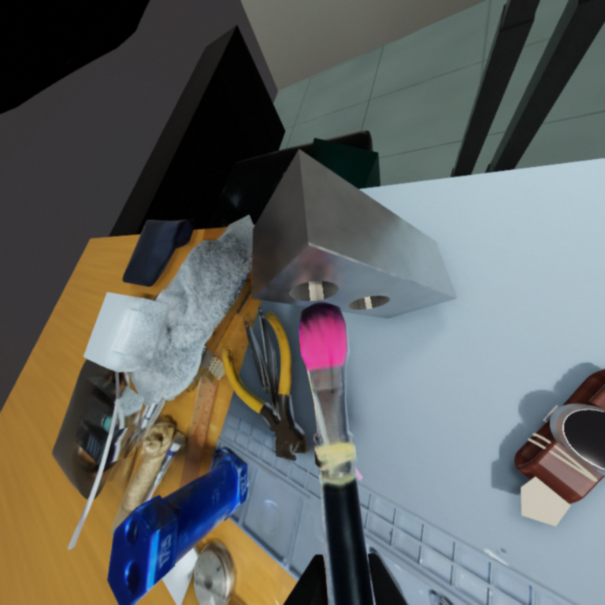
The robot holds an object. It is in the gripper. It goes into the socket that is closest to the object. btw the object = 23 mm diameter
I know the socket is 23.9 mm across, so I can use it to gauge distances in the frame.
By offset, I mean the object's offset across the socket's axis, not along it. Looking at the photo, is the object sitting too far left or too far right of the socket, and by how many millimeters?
Too far right, 2.3 mm
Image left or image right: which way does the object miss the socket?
Image right
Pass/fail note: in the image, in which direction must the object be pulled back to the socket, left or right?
Left
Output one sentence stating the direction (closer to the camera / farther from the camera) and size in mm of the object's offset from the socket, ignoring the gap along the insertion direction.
The object is 6.7 mm farther from the camera.
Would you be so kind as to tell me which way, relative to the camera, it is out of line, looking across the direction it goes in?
Away from the camera
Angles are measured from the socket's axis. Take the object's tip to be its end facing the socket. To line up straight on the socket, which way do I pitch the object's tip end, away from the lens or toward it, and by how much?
Toward the lens, 2°
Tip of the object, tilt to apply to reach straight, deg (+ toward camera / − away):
2°
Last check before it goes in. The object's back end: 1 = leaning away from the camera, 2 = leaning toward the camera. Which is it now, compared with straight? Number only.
2
